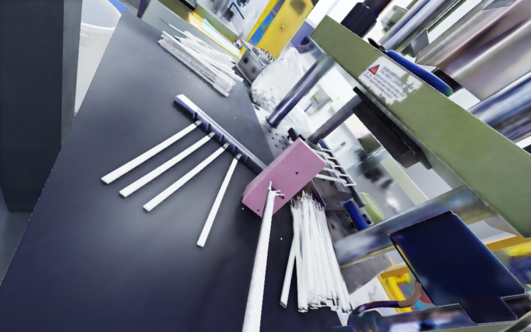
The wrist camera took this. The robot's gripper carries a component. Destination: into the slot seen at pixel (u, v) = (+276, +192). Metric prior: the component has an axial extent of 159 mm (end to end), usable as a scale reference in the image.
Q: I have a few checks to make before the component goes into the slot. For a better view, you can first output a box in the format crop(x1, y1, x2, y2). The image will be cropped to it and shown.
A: crop(220, 130, 340, 250)
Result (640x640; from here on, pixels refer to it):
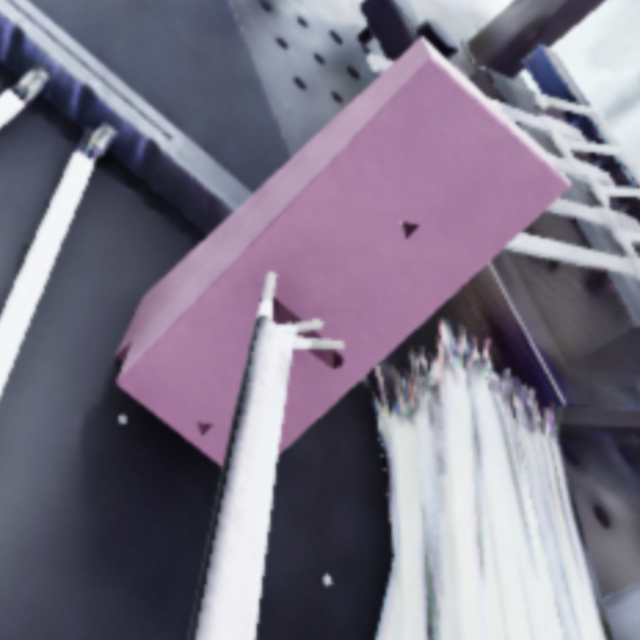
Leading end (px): [306, 311]
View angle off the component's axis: 28.4°
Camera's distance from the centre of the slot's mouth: 22.3 cm
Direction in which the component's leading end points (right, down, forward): [0.10, -0.36, 0.93]
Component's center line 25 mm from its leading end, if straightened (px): [303, 374]
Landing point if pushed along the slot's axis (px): [308, 268]
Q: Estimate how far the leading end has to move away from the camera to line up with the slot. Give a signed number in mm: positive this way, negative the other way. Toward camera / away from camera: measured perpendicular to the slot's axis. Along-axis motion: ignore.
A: 16.5
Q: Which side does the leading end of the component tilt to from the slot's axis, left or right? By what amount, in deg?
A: 1.0° right
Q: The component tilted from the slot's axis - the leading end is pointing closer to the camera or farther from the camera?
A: Closer
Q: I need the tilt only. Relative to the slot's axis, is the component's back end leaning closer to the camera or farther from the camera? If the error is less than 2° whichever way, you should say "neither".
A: neither
